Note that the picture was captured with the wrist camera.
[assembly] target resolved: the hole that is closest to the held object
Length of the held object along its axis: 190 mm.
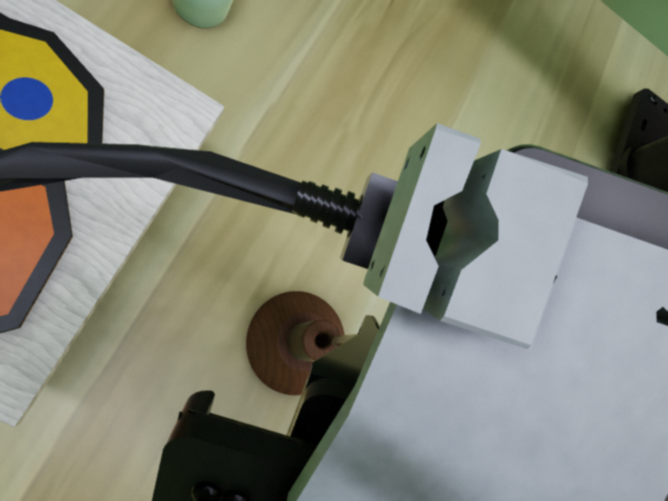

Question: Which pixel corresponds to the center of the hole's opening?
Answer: (322, 340)
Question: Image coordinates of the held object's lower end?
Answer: (336, 341)
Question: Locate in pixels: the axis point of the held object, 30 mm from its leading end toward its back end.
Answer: (343, 341)
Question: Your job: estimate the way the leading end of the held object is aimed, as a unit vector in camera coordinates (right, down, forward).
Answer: [-0.12, 0.18, 0.98]
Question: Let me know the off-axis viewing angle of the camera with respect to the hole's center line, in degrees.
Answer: 18.3°
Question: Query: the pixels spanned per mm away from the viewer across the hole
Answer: 1.5
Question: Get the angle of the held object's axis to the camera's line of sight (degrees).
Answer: 7.0°
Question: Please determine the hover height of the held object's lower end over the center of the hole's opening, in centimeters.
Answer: 0.16 cm
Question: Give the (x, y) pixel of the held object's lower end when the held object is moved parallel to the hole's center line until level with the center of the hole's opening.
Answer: (336, 341)
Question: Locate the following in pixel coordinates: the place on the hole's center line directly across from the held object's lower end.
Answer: (323, 340)
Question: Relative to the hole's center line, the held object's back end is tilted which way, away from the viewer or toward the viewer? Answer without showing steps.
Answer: toward
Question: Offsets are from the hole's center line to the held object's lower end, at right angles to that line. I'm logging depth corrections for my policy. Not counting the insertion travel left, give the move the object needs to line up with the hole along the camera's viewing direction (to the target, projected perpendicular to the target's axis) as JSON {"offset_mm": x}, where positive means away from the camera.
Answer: {"offset_mm": -8.8}
